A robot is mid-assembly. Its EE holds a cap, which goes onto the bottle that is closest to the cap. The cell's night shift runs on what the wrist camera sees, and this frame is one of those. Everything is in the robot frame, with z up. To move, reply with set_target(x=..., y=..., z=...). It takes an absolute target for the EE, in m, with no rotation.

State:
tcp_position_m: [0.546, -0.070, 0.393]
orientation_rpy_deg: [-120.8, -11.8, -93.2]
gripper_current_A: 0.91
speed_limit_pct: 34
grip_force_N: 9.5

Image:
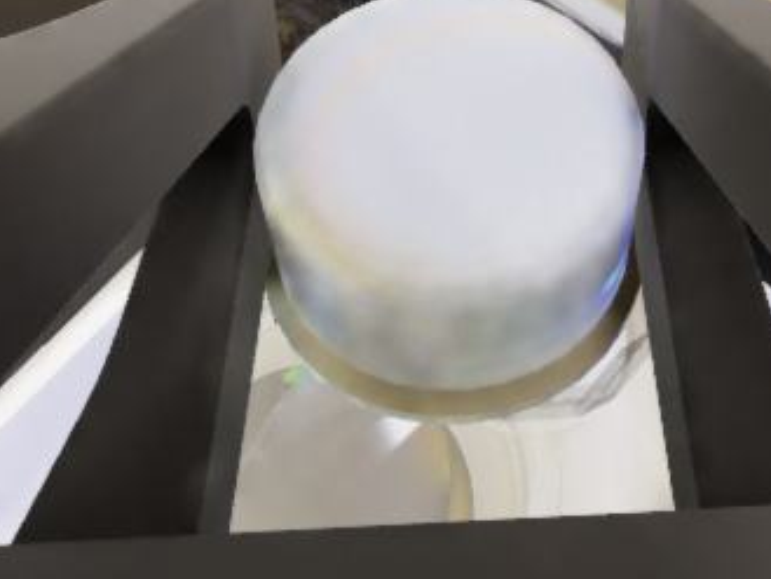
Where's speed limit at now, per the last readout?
34%
